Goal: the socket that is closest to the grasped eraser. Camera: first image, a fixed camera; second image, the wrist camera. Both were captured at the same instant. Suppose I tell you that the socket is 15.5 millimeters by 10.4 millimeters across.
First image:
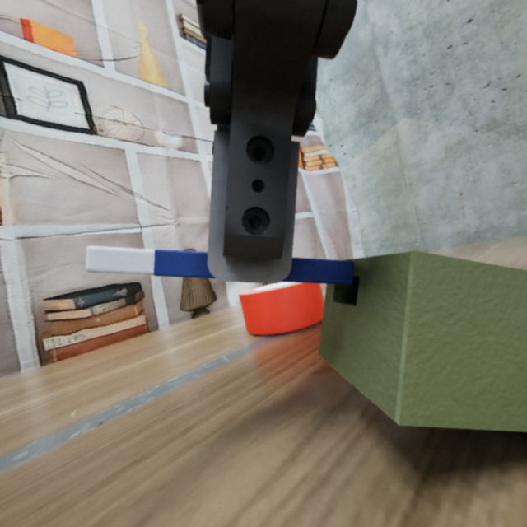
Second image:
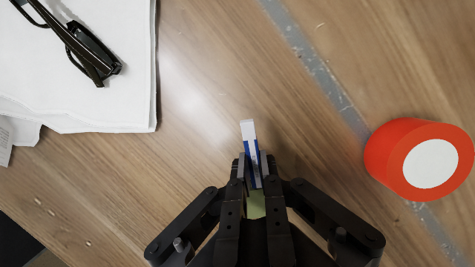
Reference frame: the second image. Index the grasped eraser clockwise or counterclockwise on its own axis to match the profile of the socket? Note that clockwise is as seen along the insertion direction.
counterclockwise

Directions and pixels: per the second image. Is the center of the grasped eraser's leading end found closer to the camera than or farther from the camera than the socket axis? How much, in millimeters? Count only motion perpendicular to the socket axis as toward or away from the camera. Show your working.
The second image: leading end at x=258, y=185, socket at x=257, y=182
The first image: leading end at x=344, y=271, socket at x=345, y=288
Let g be the gap along the axis, d the offset away from the second image's camera, and s the offset to the right in the second image
s ≈ -0.1 mm
In the second image it looks -3.4 mm out along the axis: 0.66 g + 0.75 d = -3.4
In the first image it looks 0.8 mm out along the axis: 0.88 g - 0.01 d + 0.47 s = 0.8
Solving: g = 0.9 mm, d = -5.3 mm
Answer: 5.3 mm closer

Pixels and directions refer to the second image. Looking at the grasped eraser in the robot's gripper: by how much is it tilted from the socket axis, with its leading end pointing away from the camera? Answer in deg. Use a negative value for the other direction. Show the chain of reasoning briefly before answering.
Leading end at x=258, y=185
50 mm back along its center line: x=251, y=145
If it were straight, that would be at x=251, y=148
The difference has a component of 3.1 px farther from the camera
At about 0.69 px/mm, that's 3.1 / 0.69 = 4.5 mm
Its tail end leans asin(4.5 / 50) = 5° that way, so its leading end points closer to the camera
Answer: -5
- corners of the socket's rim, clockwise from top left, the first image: x=336, y=272, x=359, y=272, x=356, y=307, x=332, y=301
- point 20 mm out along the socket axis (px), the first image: x=286, y=279
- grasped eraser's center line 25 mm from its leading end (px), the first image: x=270, y=267
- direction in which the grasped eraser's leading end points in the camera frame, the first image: [0.99, 0.06, 0.15]
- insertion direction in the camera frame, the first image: [0.98, 0.15, 0.14]
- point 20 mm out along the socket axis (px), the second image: x=255, y=168
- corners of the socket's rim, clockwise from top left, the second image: x=250, y=179, x=264, y=177, x=265, y=184, x=251, y=187
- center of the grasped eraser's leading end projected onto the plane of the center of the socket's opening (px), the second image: x=258, y=186
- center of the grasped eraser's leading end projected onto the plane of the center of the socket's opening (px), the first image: x=346, y=272
